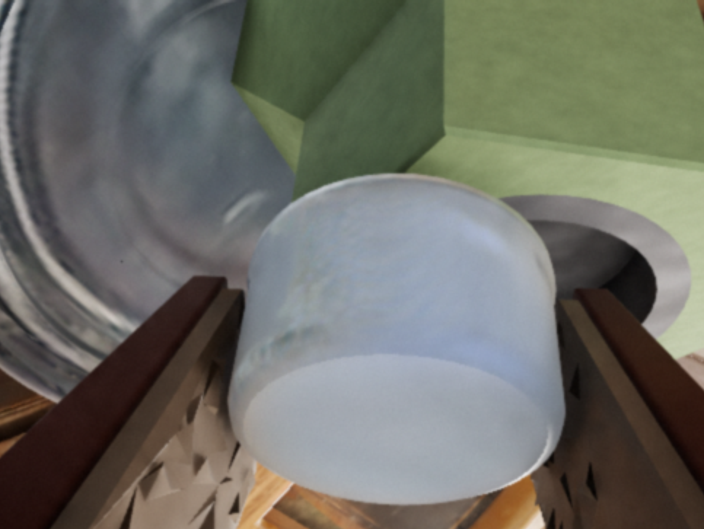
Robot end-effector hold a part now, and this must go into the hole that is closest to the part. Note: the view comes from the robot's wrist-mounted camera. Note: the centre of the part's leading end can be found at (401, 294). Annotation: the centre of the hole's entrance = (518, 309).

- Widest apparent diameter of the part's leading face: 304 px
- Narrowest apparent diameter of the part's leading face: 205 px
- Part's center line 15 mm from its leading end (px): (396, 418)
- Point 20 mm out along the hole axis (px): (529, 459)
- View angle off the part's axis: 48.5°
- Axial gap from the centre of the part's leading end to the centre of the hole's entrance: 7.2 mm
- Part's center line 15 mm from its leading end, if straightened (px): (395, 426)
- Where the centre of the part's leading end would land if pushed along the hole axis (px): (403, 241)
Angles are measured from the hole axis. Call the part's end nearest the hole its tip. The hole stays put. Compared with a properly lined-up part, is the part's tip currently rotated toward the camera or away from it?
The tip is rotated 5.9° away from the camera.
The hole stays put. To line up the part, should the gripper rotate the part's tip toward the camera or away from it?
Rotate the tip 5.9° toward the camera.
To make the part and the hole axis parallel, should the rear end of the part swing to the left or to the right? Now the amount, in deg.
Left, 0.8°
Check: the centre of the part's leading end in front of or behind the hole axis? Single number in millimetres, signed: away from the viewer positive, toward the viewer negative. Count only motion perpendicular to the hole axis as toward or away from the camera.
-13.7
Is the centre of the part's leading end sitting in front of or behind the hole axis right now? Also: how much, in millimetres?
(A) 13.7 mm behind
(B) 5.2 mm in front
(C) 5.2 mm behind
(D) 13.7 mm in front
D
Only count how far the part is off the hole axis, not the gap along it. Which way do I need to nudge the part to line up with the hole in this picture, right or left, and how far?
Right, 13.3 mm
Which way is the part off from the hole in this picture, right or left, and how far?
Left, 13.3 mm
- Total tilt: 5.9°
